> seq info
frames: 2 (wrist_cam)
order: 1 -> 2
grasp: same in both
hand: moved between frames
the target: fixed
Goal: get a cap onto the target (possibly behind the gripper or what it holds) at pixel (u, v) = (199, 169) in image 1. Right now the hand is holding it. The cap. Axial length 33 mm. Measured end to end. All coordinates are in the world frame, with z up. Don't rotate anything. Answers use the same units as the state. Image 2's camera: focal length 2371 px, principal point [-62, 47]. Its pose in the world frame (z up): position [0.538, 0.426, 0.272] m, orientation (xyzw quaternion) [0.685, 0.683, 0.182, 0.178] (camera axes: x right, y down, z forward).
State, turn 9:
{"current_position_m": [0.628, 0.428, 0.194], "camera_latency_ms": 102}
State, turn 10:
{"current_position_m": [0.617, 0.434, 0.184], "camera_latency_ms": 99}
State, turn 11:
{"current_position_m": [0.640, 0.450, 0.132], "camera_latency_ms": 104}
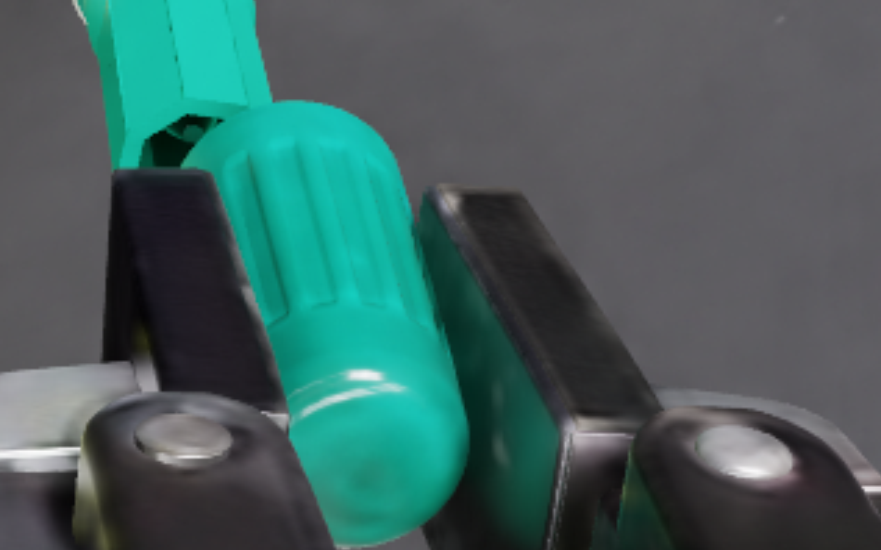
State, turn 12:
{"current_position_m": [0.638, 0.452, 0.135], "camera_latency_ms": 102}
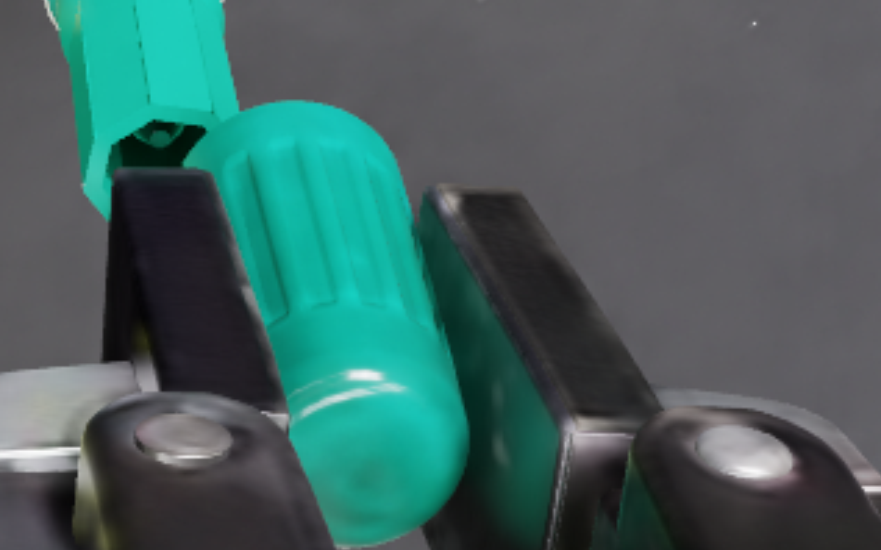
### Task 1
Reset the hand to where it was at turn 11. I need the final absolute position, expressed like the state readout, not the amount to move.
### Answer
[0.640, 0.450, 0.132]

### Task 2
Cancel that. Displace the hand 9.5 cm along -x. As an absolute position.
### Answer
[0.543, 0.452, 0.135]
